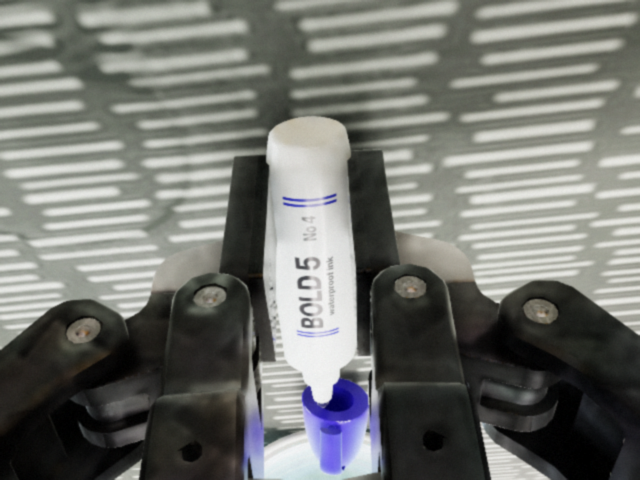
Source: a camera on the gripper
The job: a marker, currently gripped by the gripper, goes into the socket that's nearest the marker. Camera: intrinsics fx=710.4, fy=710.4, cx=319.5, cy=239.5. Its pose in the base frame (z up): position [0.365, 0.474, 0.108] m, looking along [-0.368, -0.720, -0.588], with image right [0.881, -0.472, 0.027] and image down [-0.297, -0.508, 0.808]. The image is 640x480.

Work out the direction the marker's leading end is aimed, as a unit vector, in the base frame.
[-0.45, -0.90, 0.02]
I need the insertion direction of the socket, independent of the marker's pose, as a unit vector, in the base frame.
[-0.46, -0.89, 0.05]
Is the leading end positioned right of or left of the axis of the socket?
left
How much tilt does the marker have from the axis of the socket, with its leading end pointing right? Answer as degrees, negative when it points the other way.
1
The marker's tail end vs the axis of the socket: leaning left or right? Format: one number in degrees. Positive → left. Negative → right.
1
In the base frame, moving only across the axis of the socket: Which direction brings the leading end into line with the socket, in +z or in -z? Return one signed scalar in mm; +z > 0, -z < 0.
-2.9
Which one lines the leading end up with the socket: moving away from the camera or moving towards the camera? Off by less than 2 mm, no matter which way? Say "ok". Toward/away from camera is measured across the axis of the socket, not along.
away
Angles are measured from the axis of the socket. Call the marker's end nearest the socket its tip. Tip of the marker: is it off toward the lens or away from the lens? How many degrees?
Away from the lens, 2°
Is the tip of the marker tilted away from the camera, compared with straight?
Yes
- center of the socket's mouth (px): (335, 399)
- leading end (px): (323, 406)
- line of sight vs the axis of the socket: 26°
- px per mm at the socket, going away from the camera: 2.8
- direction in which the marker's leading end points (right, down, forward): [0.03, 0.61, 0.79]
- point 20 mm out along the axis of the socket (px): (335, 370)
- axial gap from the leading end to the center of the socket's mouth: 0.8 mm
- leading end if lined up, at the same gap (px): (335, 398)
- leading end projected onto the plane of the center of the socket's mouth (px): (323, 407)
